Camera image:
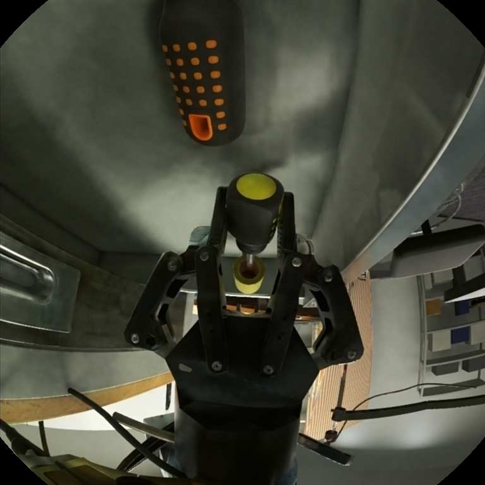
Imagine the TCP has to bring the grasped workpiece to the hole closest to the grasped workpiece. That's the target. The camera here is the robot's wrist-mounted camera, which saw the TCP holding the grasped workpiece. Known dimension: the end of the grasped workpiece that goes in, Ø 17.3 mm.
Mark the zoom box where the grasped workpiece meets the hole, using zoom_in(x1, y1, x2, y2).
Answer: zoom_in(200, 220, 300, 320)
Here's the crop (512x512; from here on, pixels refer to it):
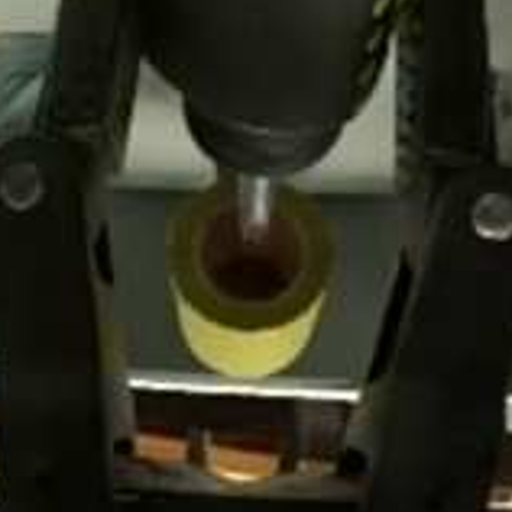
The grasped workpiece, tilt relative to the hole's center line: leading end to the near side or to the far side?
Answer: Near side
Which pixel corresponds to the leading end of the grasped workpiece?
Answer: [253, 234]
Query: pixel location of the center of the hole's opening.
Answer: [251, 251]
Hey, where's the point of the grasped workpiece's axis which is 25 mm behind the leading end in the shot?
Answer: [259, 167]
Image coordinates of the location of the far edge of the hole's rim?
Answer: [254, 203]
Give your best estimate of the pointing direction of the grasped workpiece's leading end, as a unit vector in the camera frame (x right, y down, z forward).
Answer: [-0.01, 0.53, 0.85]
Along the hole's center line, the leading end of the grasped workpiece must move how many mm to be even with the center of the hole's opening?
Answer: 13.2 mm
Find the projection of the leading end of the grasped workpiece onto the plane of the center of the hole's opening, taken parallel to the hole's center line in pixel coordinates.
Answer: [251, 254]
